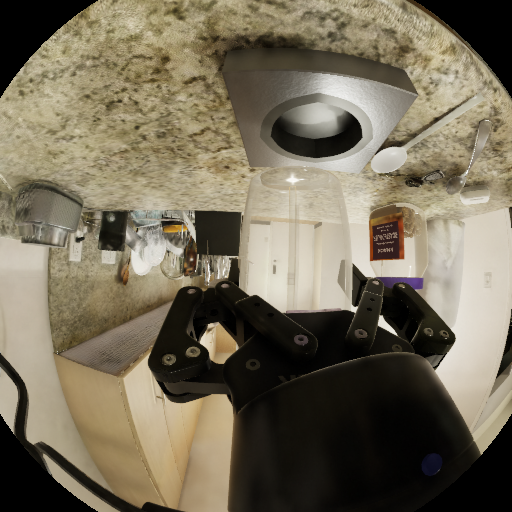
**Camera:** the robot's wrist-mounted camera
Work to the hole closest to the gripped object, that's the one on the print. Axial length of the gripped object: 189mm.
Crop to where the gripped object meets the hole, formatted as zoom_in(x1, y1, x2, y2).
zoom_in(140, 30, 450, 340)
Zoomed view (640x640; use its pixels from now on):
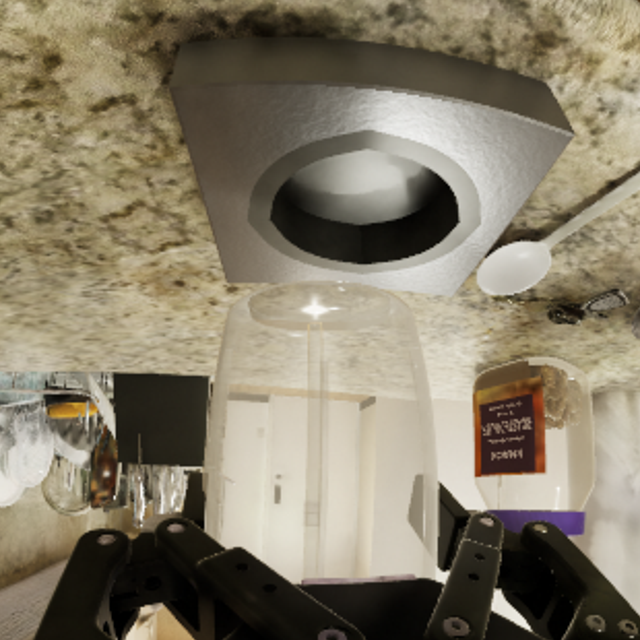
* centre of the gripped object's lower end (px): [319, 304]
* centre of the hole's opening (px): [365, 216]
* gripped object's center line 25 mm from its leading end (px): [320, 371]
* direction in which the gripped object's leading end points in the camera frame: [0.00, -1.00, -0.09]
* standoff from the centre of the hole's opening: 41.8 mm
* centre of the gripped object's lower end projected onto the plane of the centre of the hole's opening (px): [317, 215]
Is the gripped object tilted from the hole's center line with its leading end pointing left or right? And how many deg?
0°
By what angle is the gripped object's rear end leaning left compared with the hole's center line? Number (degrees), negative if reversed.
0
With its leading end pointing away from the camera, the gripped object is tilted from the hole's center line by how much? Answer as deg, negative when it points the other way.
-10
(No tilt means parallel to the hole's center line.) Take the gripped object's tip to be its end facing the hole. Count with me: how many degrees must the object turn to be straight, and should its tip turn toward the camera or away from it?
10 degrees, away from the camera.
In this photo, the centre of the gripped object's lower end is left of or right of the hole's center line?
left
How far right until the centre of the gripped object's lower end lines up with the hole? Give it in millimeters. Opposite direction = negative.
19.5
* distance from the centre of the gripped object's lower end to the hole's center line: 19.6 mm
